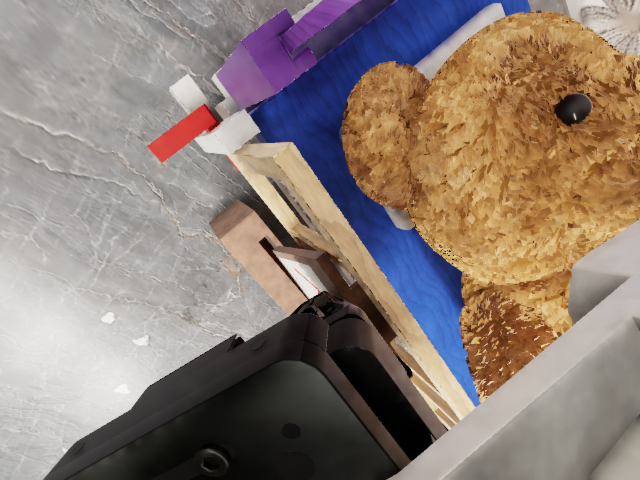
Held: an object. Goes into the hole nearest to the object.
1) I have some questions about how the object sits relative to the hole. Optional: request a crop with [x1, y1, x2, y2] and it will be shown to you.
[200, 200, 390, 390]
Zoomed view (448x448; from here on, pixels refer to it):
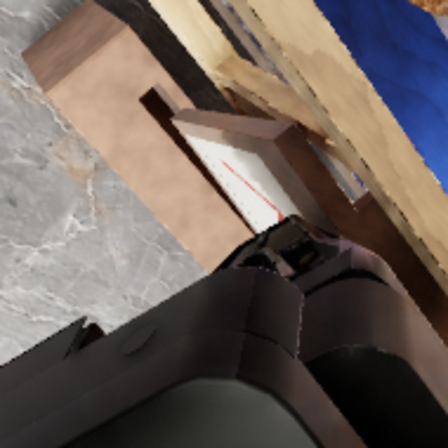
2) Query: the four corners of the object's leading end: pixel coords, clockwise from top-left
(170,119), (185,107), (332,305), (319,317)
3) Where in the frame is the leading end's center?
(254,215)
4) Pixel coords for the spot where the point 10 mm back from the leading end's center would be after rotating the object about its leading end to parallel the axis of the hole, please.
(267,229)
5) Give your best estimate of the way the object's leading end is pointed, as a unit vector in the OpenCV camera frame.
[-0.33, -0.02, 0.94]
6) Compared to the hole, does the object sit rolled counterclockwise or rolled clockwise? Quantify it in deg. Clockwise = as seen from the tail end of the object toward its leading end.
4.2° clockwise
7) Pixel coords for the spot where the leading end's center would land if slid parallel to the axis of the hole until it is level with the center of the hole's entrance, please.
(228,190)
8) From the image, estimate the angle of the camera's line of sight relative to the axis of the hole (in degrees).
26.7
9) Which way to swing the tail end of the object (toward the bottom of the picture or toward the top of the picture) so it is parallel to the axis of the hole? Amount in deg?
12.2° down
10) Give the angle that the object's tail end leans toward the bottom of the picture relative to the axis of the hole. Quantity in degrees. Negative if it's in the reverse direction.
-12.2
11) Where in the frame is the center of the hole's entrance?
(224,181)
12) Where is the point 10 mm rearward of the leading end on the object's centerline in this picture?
(266,221)
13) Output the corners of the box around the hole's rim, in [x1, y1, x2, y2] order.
[137, 82, 301, 270]
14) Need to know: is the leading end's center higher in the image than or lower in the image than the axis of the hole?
Lower
